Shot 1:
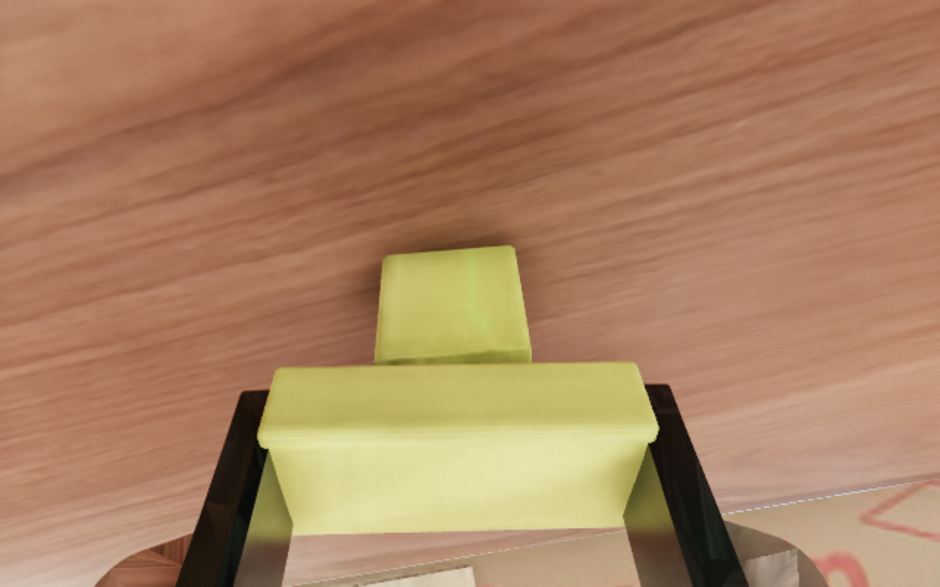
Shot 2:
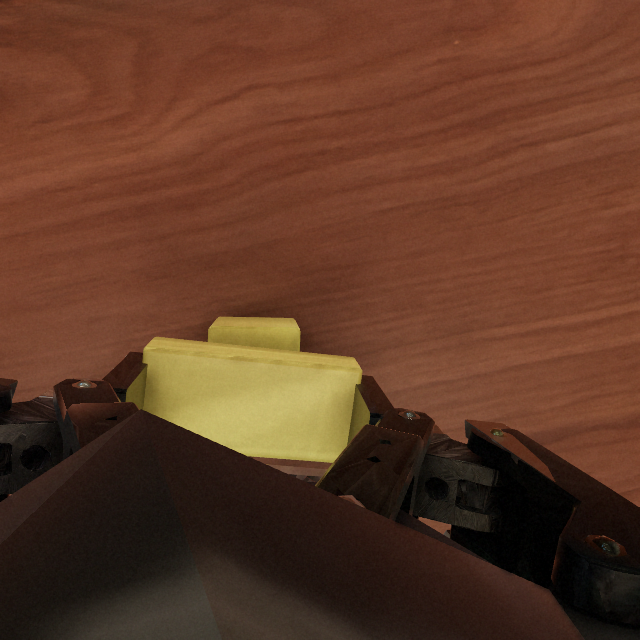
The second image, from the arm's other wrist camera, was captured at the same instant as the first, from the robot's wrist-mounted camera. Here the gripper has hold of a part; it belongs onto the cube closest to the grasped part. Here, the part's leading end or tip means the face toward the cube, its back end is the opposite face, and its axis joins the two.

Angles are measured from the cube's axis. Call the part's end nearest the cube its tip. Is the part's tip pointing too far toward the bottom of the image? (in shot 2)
No
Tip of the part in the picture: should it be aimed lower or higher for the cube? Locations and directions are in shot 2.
lower
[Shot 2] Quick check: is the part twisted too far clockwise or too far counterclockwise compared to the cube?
clockwise
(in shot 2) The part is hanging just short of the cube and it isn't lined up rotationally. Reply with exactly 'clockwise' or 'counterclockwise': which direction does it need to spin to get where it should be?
counterclockwise
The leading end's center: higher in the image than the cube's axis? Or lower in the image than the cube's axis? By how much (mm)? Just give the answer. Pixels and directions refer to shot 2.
lower, 5 mm
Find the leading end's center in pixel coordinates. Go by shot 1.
(457, 416)
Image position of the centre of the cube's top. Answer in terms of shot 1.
(457, 403)
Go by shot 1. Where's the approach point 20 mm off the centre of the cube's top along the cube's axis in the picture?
(460, 498)
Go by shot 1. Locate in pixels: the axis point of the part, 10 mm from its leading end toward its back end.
(458, 463)
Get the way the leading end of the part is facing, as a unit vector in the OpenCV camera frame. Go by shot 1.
[-0.03, -0.64, 0.77]
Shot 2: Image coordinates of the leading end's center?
(251, 392)
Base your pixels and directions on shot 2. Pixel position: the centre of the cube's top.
(252, 372)
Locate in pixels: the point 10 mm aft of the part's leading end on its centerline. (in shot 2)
(250, 403)
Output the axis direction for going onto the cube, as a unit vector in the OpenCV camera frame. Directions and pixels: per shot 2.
[-0.10, -0.11, 0.99]
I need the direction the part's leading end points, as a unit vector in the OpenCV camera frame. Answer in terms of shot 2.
[-0.10, -0.17, 0.98]
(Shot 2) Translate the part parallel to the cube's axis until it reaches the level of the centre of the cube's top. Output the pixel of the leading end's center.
(251, 387)
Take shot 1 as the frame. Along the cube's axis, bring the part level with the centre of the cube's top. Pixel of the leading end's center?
(456, 387)
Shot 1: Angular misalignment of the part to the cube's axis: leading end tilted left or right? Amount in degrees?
0°
